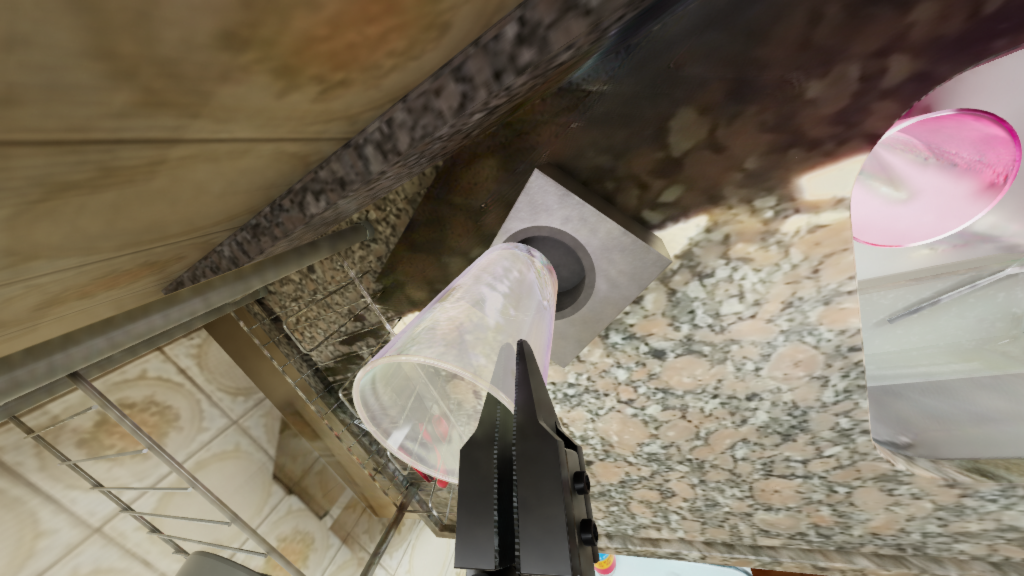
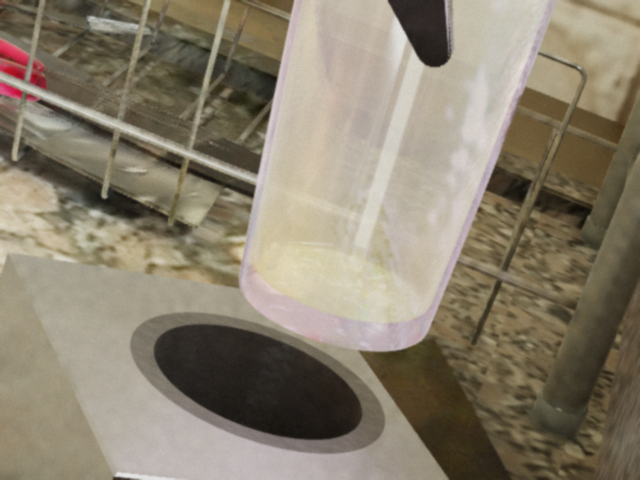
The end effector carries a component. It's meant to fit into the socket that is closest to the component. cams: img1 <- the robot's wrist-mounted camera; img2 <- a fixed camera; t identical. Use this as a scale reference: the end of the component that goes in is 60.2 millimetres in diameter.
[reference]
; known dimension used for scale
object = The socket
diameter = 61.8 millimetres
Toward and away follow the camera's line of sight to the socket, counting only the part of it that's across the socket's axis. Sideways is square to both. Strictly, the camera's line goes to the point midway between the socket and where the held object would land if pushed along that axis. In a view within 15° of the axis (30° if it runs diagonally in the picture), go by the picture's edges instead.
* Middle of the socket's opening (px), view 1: (542, 276)
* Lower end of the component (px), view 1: (516, 280)
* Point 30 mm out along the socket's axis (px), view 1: (532, 295)
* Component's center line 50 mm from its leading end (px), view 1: (492, 326)
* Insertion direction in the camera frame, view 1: [0.28, -0.44, 0.85]
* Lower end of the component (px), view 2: (331, 308)
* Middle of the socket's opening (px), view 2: (258, 379)
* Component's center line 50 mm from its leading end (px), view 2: (380, 145)
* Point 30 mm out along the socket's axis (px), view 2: (293, 287)
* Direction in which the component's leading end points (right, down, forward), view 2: [-0.26, 0.90, 0.34]
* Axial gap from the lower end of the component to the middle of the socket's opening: 25.1 mm
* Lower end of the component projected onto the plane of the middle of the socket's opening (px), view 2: (302, 384)
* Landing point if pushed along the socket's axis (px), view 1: (525, 266)
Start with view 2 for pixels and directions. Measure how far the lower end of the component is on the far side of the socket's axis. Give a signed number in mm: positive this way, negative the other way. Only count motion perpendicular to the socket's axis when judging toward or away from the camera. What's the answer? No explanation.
7.4
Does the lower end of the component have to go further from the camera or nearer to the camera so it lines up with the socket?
Nearer
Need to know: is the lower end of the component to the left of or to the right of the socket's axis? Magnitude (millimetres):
Right, 12.2 mm
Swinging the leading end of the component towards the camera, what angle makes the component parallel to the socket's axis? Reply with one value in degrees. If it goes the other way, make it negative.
0
